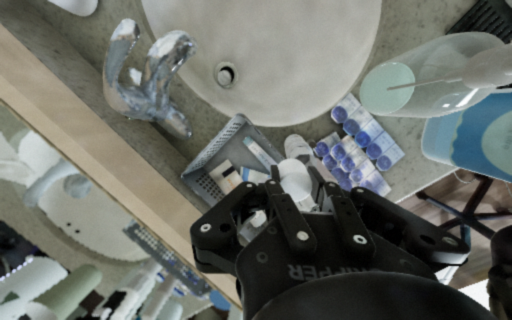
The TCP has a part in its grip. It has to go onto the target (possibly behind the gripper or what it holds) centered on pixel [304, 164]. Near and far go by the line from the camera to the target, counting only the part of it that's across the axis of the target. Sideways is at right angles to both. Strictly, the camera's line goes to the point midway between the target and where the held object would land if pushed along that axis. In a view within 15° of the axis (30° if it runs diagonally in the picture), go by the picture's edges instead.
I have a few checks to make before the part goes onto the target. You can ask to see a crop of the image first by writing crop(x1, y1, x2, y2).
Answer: crop(220, 110, 320, 210)
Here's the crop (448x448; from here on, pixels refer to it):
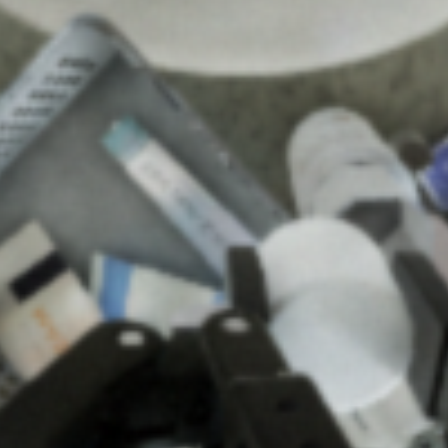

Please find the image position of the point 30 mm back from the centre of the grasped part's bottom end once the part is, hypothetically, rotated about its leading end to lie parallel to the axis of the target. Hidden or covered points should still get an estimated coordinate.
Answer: [326, 330]

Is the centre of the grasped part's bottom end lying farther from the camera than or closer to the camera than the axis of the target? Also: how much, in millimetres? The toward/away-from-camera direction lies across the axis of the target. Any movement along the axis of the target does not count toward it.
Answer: farther, 1.8 mm

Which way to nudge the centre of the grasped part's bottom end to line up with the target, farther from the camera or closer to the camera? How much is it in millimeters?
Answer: closer, 1.8 mm

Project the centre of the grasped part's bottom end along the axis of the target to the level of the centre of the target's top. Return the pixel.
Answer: [313, 272]

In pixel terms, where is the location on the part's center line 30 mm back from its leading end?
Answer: [333, 338]

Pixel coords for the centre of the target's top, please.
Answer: [377, 244]

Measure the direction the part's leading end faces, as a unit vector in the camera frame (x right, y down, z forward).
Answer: [0.07, -0.36, 0.93]

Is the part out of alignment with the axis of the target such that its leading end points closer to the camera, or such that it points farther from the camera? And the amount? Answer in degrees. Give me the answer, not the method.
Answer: closer, 5 degrees

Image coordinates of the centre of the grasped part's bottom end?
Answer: [314, 278]

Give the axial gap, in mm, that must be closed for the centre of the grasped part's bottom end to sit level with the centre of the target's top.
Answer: Can't tell exactly at this size: roughly 0 to 14 mm. A closer look would settle it.
